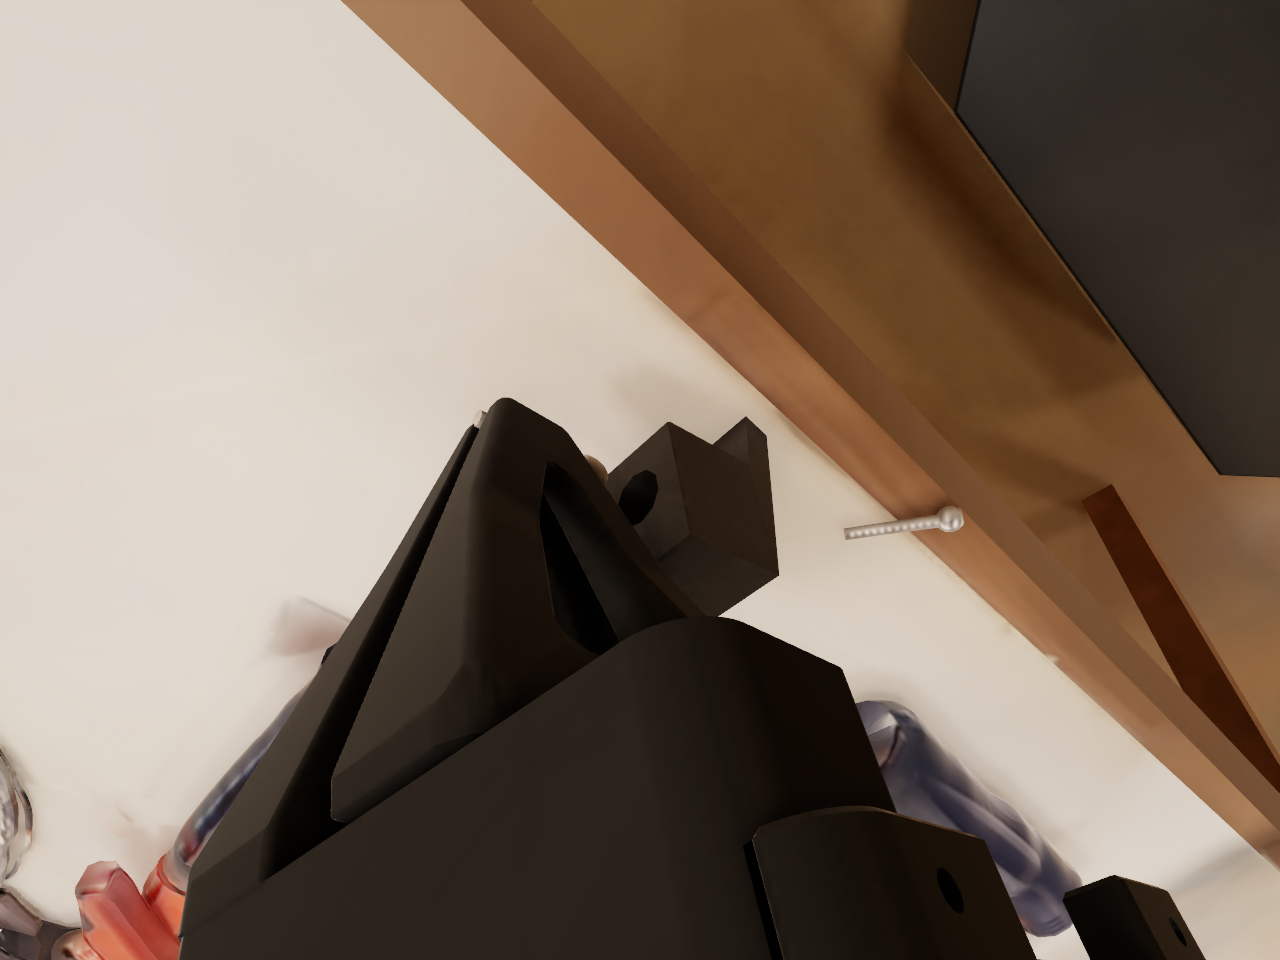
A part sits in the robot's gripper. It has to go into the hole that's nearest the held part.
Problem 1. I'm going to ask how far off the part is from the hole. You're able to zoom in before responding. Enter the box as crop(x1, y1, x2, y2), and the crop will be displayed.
crop(570, 440, 690, 560)
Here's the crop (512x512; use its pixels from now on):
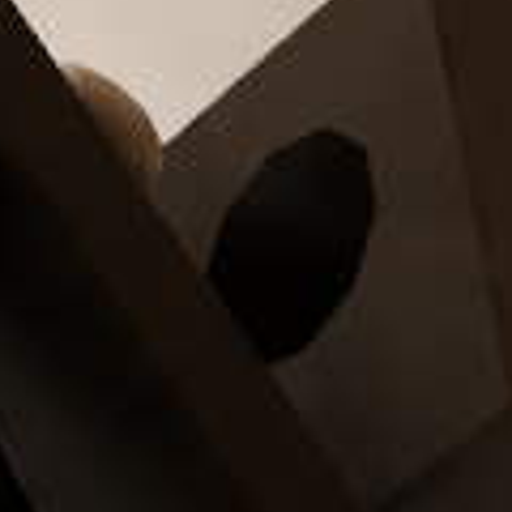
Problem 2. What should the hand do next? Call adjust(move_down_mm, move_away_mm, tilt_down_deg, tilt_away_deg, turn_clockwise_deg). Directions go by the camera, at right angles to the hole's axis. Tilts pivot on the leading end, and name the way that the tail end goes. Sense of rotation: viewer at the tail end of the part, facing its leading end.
adjust(0.1, -2.9, 1, -1, 0)
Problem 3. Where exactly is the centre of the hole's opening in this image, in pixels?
(287, 249)
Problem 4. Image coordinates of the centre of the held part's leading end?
(134, 174)
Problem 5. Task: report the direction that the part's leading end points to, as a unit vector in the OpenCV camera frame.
[0.75, 0.38, 0.55]
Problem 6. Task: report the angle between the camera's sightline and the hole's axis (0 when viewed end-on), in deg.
56
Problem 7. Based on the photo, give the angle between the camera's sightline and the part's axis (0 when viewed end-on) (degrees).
59
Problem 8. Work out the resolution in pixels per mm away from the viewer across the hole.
13.2
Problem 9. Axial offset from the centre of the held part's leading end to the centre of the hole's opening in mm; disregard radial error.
7 mm
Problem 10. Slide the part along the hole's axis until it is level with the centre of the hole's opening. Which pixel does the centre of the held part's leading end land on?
(254, 230)
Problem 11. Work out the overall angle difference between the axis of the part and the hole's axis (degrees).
1
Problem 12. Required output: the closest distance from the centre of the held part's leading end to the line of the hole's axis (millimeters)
3
